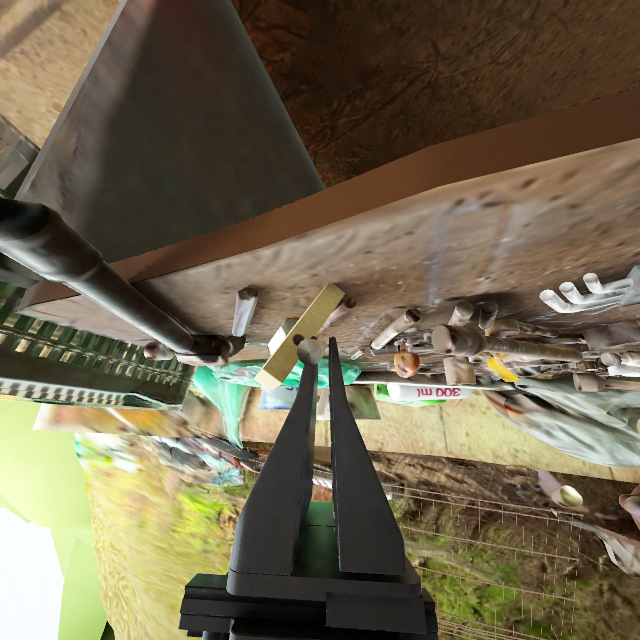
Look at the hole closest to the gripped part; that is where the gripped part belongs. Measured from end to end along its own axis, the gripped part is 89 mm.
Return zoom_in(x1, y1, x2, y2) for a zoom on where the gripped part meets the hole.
zoom_in(260, 300, 360, 400)
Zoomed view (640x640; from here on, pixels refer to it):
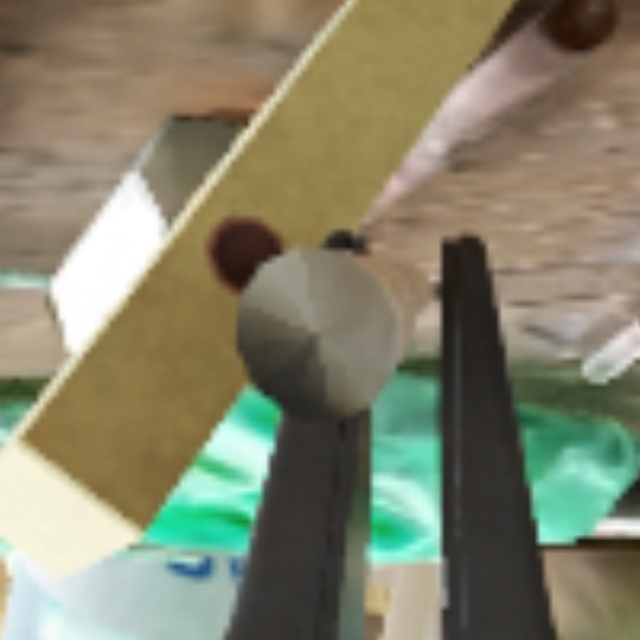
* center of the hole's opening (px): [248, 255]
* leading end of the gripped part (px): [400, 290]
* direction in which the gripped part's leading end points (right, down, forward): [0.04, 0.09, 1.00]
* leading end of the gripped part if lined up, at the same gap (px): [261, 242]
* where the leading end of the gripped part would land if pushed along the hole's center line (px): [384, 302]
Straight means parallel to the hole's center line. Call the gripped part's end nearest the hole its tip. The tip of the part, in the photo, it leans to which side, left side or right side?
right
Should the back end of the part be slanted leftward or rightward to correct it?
It should be slanted rightward.
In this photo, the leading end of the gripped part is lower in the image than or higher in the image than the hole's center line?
lower
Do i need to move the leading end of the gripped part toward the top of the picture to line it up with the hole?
yes
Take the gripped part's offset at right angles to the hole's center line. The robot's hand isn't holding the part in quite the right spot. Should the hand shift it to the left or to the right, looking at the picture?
It should shift it to the left.
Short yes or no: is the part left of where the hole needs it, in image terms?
No
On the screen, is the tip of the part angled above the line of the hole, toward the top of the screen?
Yes
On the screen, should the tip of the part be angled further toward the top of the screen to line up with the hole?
No
